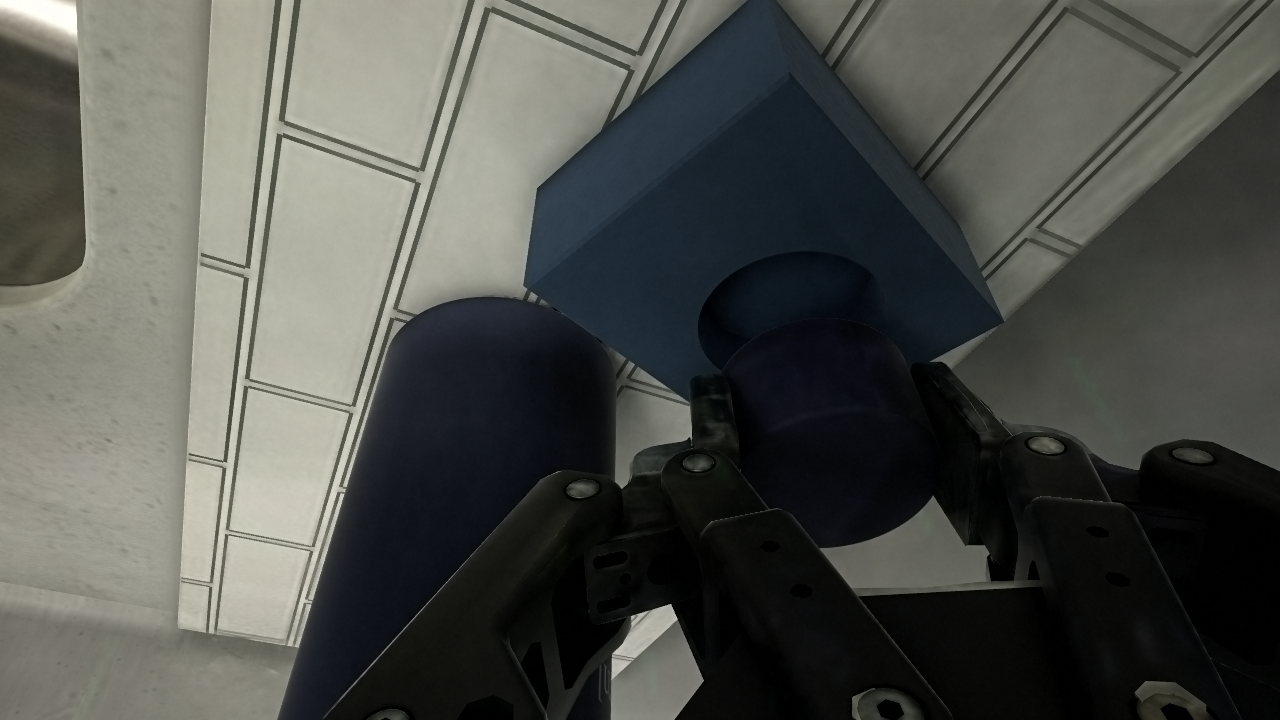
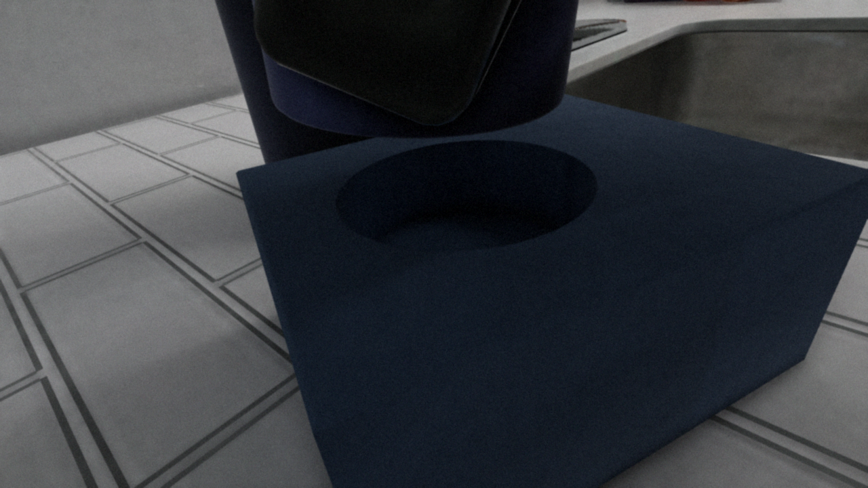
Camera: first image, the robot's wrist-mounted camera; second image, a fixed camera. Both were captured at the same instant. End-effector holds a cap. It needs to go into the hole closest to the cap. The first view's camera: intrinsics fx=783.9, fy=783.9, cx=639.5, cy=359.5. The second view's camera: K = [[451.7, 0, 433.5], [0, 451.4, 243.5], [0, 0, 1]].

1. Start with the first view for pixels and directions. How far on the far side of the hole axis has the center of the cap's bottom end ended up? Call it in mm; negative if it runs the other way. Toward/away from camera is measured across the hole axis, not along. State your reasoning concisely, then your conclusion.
The first view: leading end at (809, 390), hole at (791, 324)
The second view: leading end at (419, 92), hole at (462, 182)
Let g be the gap along the axis, d the offset away from the first view's camera, and s the offset to the right in the first view
s ≈ 1.0 mm
In the first view it looks 15.1 mm out along the axis: 0.71 g + 0.7 d = 15.1
In the second view it looks -5.6 mm across the axis (right is positive): -1.0 d = -5.6
Solving: g = 15.7 mm, d = 5.6 mm
So: 5.6

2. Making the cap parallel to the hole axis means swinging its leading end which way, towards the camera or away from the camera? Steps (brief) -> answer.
Leading end at (809, 390)
20 mm back along its center line: (826, 458)
If it were straight, that would be at (824, 464)
The difference has a component of 5.4 px towards the camera
At about 2.83 px/mm, that's 5.4 / 2.83 = 1.9 mm
Its tail end leans asin(1.9 / 20) = 5° that way, so its leading end points away from the camera
So: towards

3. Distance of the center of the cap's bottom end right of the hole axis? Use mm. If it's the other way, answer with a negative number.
1.0

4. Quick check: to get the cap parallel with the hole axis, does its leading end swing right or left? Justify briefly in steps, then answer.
Leading end at (809, 390)
20 mm back along its center line: (826, 458)
If it were straight, that would be at (824, 464)
The difference has a component of 2.8 px right
At about 5.03 px/mm, that's 2.8 / 5.03 = 0.6 mm
Its tail end leans asin(0.6 / 20) = 2° that way, so its leading end points left
So: right

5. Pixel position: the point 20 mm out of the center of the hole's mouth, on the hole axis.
(804, 390)

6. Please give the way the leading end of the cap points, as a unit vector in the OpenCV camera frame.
[-0.01, -0.66, 0.75]

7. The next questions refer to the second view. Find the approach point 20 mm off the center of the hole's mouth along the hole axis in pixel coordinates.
(453, 57)

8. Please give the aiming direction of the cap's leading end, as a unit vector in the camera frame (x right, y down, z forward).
[0.01, 0.84, 0.54]

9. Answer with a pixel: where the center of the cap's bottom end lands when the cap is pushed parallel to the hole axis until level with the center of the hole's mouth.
(430, 187)

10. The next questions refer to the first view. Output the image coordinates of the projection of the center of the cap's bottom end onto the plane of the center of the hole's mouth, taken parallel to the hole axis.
(799, 340)

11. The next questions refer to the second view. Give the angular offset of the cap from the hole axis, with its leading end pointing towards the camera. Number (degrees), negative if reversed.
-2

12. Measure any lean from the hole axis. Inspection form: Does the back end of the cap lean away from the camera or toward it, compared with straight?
The back end leans 2° toward the camera.
